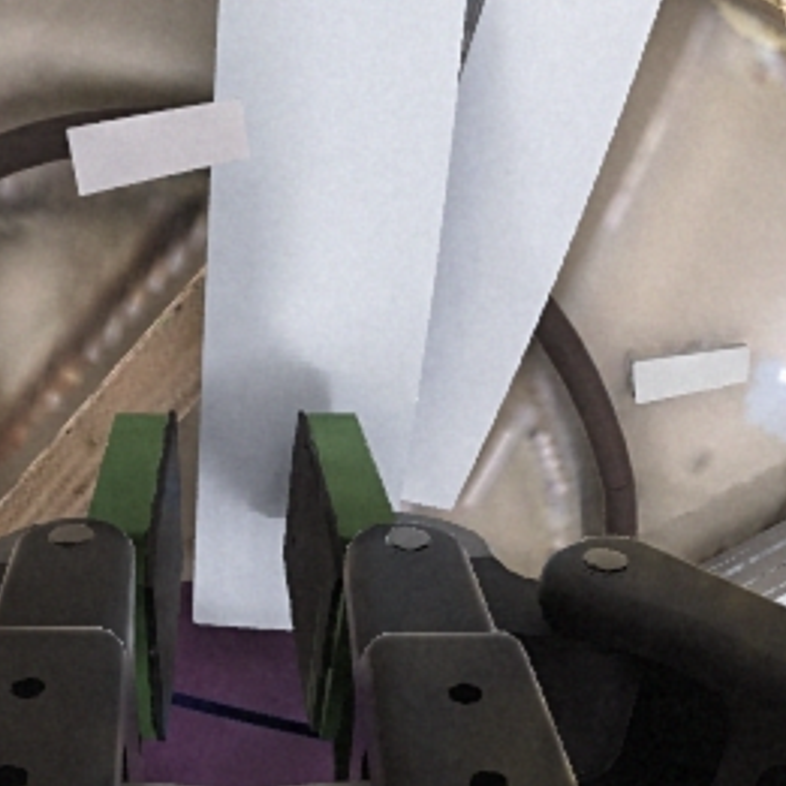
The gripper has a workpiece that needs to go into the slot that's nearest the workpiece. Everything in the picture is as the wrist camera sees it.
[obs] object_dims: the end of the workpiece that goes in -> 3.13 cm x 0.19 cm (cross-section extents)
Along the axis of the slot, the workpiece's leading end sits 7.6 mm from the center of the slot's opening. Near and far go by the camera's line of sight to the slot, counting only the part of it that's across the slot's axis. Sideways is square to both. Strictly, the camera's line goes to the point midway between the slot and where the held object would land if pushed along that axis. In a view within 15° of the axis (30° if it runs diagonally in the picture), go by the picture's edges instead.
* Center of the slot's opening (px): x=260, y=719
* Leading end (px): x=284, y=628
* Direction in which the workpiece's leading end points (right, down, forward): [-0.05, 0.95, 0.31]
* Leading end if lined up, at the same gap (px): x=274, y=691
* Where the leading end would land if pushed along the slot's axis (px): x=271, y=657

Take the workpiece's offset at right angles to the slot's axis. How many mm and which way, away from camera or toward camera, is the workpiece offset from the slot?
14.0 mm away from the camera.

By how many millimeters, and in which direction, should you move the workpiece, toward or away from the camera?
14.0 mm toward the camera

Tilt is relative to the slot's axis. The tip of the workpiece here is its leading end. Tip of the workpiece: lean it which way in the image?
Left

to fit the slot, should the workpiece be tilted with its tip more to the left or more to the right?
left

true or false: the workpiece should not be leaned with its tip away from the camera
false

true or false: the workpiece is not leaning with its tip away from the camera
true
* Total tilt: 17°
